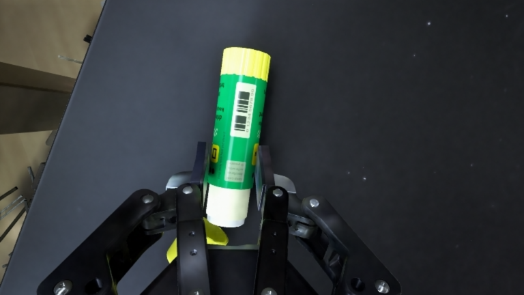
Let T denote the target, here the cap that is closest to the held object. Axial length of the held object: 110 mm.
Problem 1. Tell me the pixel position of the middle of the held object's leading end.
(225, 220)
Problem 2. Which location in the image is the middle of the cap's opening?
(209, 228)
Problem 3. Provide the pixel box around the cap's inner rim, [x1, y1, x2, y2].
[192, 216, 226, 242]
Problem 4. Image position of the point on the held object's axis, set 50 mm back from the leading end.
(235, 146)
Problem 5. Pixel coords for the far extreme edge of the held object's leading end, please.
(228, 215)
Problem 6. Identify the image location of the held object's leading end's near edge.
(222, 227)
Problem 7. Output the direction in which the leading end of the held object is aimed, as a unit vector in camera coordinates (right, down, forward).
[-0.14, 0.99, 0.07]
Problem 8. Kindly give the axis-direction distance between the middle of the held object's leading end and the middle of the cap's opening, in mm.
11.9 mm
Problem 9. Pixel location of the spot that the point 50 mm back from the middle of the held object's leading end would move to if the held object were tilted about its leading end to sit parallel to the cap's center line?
(268, 158)
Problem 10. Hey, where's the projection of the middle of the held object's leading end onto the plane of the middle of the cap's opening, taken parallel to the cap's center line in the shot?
(215, 235)
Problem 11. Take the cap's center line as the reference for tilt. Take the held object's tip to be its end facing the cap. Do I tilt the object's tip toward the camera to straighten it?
Yes.
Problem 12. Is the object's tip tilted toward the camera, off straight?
No.
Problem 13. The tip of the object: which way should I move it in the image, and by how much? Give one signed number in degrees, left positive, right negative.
27°
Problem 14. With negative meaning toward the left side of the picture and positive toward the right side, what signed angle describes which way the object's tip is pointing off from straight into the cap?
+27°
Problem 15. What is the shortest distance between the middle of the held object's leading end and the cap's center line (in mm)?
6.9 mm
